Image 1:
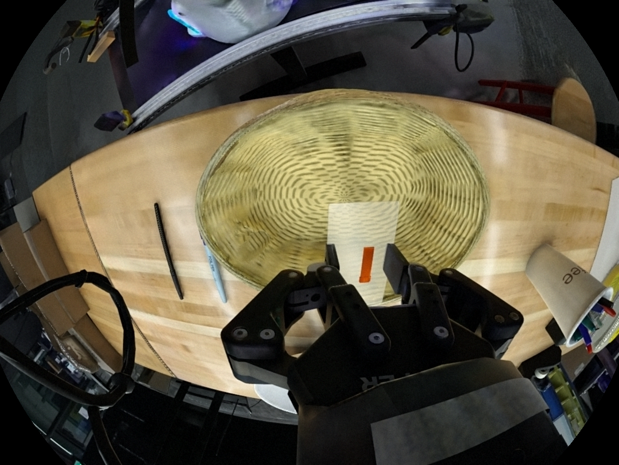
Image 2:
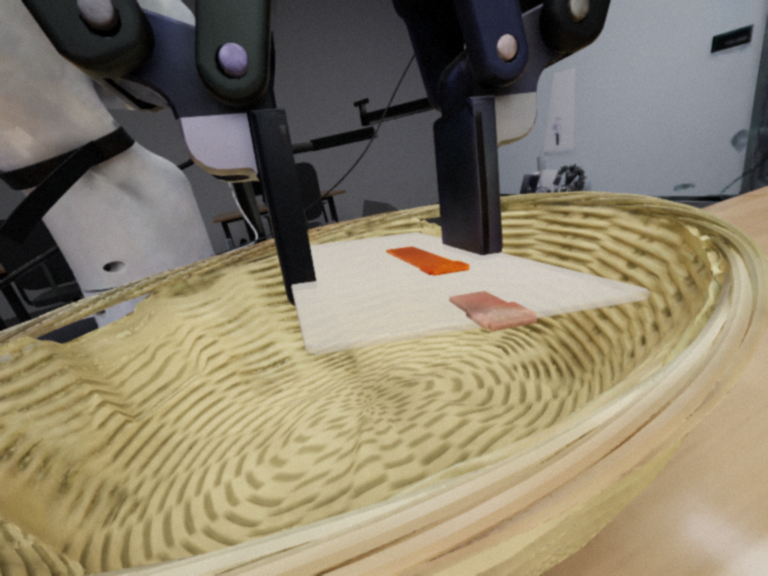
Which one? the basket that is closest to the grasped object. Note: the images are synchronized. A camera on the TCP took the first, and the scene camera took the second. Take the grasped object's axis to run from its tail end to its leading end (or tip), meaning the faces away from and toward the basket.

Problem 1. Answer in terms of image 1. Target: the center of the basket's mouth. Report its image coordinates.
(347, 222)
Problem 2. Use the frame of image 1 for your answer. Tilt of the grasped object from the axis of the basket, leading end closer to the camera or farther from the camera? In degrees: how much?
farther, 1°
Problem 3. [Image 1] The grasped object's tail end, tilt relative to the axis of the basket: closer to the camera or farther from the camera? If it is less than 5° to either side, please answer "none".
none
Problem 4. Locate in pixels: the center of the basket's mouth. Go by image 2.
(337, 275)
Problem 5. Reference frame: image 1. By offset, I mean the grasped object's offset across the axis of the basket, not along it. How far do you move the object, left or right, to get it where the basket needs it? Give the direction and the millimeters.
5 mm left
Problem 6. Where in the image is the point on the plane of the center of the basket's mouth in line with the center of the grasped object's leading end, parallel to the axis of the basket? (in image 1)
(358, 254)
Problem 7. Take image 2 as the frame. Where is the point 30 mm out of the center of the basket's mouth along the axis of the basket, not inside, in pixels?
(312, 176)
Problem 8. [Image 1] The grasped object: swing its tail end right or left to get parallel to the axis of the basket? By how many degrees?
left, 8°
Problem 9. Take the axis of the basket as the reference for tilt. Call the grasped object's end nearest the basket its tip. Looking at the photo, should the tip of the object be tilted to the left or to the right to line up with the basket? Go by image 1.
To the right.
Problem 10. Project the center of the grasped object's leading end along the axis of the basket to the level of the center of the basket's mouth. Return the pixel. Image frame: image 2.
(397, 290)
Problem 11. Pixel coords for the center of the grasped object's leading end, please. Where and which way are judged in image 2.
(392, 265)
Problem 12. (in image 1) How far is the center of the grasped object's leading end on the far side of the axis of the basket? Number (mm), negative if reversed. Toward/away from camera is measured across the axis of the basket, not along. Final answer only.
28
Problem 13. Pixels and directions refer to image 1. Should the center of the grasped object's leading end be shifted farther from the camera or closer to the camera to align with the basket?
closer
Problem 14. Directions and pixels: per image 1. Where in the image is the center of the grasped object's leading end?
(359, 259)
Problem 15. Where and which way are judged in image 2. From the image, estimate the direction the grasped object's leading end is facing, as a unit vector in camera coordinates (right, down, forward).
[0.08, 0.96, 0.27]
